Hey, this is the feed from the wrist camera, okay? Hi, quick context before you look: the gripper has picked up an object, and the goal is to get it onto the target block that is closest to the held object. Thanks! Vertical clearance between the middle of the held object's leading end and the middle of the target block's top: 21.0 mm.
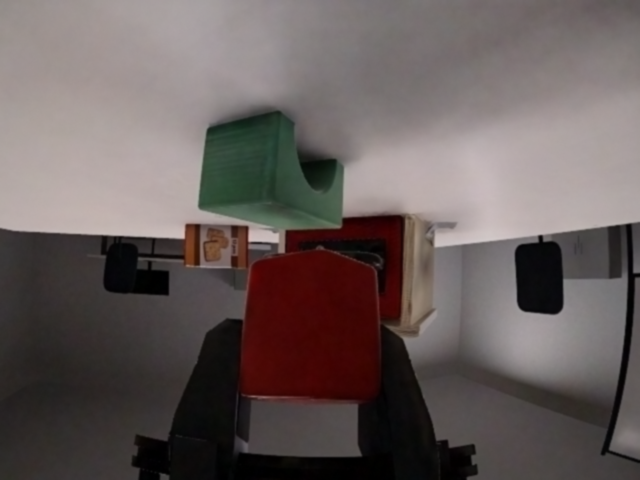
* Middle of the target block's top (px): (279,220)
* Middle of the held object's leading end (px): (312,277)
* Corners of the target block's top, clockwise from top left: (196,209), (271,202), (343,228), (284,230)
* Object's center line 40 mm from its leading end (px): (308,398)
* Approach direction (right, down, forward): [0.02, -1.00, 0.09]
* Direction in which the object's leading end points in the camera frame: [0.02, -0.86, 0.51]
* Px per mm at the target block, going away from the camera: 0.4
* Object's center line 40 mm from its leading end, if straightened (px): (310,390)
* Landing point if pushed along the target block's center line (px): (313,215)

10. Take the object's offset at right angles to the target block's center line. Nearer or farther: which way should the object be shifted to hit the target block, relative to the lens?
Farther

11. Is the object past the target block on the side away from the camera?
No

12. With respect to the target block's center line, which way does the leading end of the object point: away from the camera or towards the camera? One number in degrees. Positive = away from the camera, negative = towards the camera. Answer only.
26

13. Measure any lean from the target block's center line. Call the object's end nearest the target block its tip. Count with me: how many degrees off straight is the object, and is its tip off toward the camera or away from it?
26 degrees, away from the camera.

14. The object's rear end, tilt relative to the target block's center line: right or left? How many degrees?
Left, 2°
